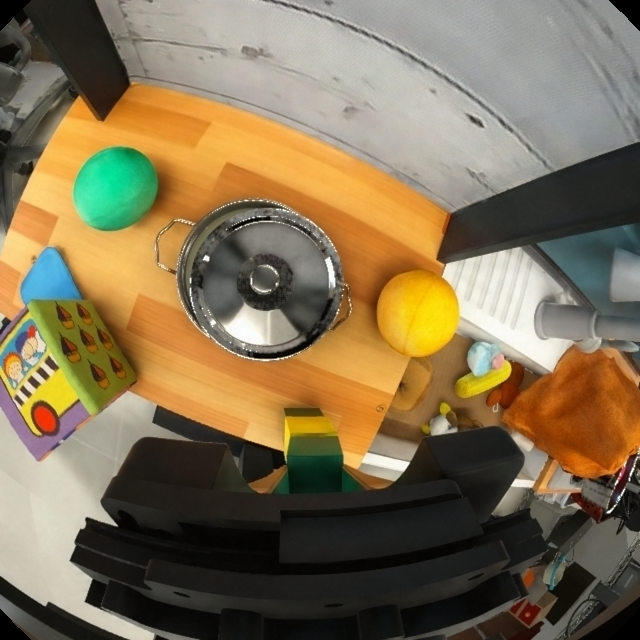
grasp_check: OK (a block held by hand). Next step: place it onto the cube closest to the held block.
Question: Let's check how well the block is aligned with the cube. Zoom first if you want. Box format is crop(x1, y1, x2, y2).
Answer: crop(270, 400, 370, 500)
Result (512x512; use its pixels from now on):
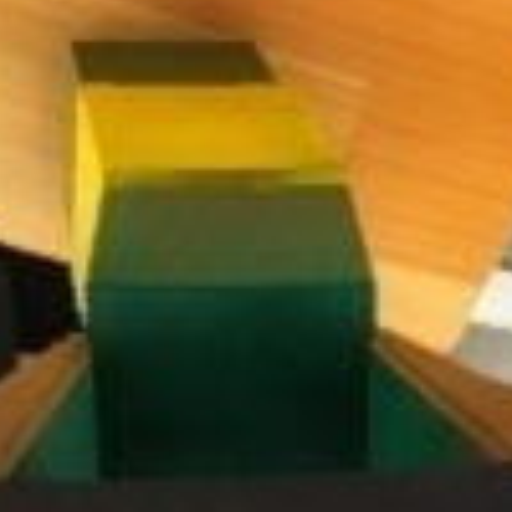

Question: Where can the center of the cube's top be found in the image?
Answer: (219, 278)

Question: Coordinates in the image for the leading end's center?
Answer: (226, 294)

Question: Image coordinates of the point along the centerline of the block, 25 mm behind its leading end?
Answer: (230, 393)

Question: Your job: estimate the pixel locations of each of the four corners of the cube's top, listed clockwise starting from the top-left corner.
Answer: (101, 170), (349, 166), (328, 373), (92, 382)

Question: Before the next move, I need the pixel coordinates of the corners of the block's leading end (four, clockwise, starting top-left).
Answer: (100, 182), (351, 181), (346, 395), (106, 397)

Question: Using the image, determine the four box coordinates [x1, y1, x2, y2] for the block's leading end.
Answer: [100, 181, 351, 397]

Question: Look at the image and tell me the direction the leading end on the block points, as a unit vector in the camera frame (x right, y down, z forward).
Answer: [-0.04, 0.02, 1.00]

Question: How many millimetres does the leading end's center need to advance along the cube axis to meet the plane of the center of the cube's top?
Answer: 4.3 mm

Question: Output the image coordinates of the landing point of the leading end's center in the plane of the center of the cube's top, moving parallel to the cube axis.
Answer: (219, 277)

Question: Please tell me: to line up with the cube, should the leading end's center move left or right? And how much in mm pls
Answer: Left, 0.1 mm

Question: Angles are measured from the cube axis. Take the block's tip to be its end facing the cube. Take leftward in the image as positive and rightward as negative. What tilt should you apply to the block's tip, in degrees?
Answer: 7.5°

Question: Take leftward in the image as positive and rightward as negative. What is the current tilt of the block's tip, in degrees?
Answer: -7.5°

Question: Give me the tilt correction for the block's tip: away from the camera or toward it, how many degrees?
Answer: Toward the camera, 7.5°

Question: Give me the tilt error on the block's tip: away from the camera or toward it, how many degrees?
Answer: Away from the camera, 7.5°

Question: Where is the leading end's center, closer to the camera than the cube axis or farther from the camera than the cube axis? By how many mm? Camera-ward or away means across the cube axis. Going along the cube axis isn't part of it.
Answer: Closer, 0.1 mm
